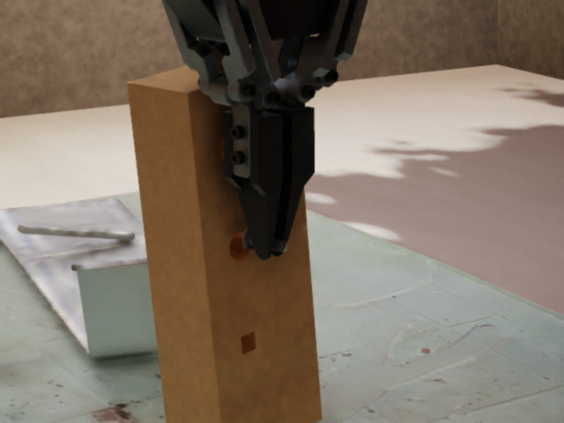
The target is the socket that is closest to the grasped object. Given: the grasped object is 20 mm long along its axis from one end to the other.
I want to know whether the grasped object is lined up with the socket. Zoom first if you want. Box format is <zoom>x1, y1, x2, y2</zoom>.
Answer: <zoom>200, 200, 300, 300</zoom>
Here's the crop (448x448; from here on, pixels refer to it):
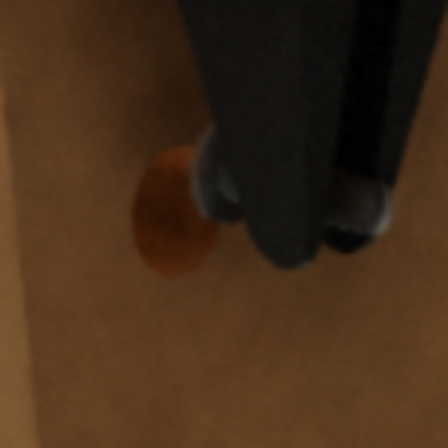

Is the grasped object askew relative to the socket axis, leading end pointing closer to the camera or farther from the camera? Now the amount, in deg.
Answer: farther, 0.2°

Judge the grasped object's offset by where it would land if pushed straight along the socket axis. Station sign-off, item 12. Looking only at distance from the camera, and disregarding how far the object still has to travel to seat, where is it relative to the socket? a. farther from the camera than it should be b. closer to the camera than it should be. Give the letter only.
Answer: b
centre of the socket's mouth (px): (177, 211)
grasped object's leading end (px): (213, 167)
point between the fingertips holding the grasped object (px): (315, 277)
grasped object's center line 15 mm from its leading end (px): (329, 197)
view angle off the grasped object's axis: 45.1°
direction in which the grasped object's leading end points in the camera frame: [-0.70, -0.17, 0.69]
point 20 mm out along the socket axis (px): (333, 254)
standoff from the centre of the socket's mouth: 5.1 mm
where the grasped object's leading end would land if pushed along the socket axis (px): (174, 157)
